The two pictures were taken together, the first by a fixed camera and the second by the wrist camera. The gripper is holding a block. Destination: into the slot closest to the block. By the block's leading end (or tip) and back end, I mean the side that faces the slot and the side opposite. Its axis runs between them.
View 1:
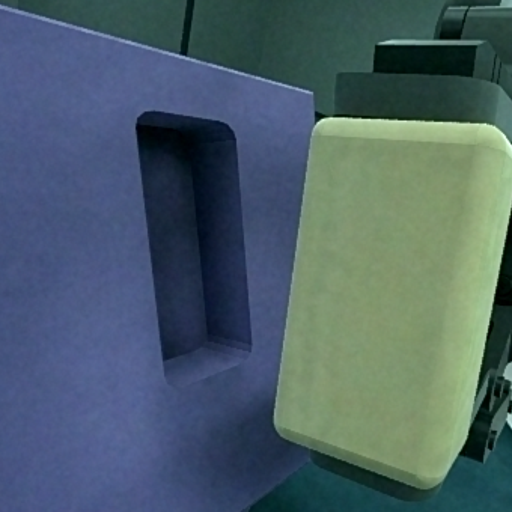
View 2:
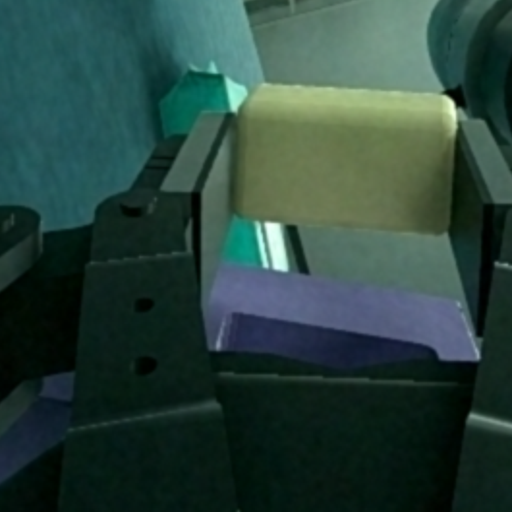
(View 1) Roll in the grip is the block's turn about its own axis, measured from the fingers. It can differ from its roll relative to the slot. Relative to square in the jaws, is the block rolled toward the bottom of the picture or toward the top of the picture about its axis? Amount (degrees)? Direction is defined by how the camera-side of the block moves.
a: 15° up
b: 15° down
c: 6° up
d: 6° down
c
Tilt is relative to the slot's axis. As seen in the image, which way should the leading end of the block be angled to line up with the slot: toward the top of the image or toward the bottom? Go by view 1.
bottom
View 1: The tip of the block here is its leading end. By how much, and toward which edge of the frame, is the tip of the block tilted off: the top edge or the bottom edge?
6° toward the top edge
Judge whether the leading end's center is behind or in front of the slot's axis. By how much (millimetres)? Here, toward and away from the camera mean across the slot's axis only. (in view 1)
behind, 0.6 mm
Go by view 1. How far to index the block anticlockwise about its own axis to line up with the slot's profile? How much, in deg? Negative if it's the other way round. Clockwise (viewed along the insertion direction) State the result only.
7
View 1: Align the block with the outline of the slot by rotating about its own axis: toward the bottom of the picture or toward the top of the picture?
down
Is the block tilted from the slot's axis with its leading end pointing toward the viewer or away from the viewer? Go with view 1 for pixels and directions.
toward
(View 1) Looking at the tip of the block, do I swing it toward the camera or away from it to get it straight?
Away
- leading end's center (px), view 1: [317, 277]
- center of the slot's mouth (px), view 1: [202, 251]
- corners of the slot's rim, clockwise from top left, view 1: [133, 107], [235, 123], [253, 358], [166, 393]
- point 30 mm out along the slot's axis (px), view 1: [333, 264]
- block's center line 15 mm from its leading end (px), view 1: [412, 301]
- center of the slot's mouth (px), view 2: [331, 349]
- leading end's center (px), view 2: [342, 214]
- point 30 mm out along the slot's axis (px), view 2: [355, 200]
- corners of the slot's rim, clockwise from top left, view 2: [226, 310], [435, 346], [449, 394], [214, 353]
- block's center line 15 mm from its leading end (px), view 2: [343, 143]
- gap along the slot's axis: 26.8 mm
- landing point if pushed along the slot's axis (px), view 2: [320, 348]
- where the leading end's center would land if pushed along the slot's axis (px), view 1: [203, 264]
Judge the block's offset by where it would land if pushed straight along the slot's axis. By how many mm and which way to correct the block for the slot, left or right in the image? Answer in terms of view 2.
2.2 mm right
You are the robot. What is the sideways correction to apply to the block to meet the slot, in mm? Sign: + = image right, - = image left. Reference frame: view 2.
+2.2 mm
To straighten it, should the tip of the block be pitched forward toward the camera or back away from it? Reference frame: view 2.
The tip should be pitched forward toward the camera.
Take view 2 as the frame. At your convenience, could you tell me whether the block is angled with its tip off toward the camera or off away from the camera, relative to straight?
Away
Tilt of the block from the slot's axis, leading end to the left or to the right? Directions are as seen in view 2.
right
